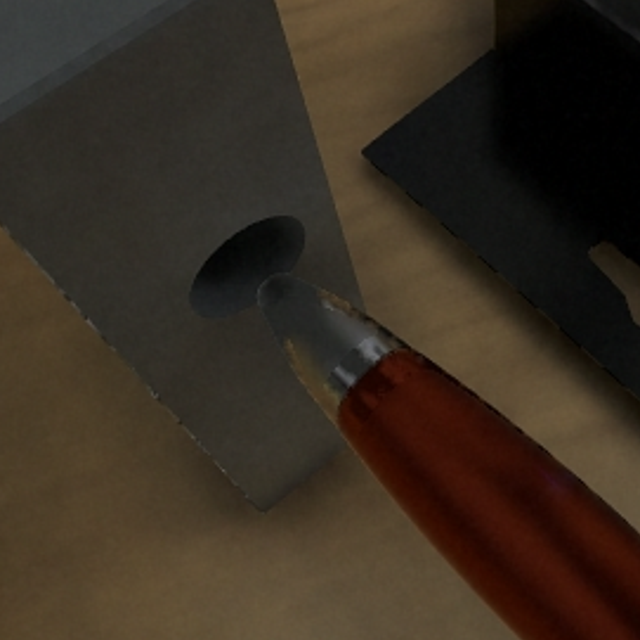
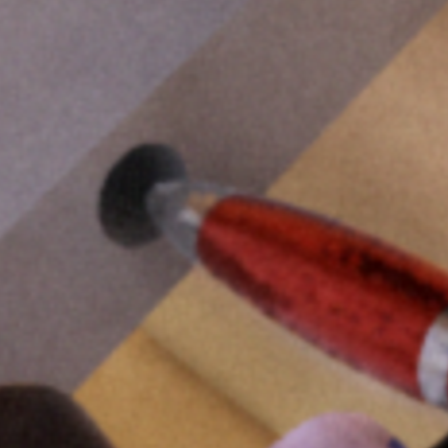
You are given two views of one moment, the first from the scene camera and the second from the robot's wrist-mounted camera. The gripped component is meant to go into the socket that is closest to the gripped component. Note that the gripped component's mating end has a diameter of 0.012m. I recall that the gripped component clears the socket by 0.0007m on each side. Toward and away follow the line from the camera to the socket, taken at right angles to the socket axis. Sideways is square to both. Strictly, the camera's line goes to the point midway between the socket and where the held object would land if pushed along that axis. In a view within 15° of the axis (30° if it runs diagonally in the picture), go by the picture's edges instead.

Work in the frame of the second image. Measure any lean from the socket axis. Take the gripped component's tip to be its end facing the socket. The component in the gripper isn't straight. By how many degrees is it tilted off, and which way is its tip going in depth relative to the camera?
5°, tip away from the camera
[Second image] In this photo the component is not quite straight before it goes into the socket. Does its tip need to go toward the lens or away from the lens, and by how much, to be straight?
Toward the lens, 5°
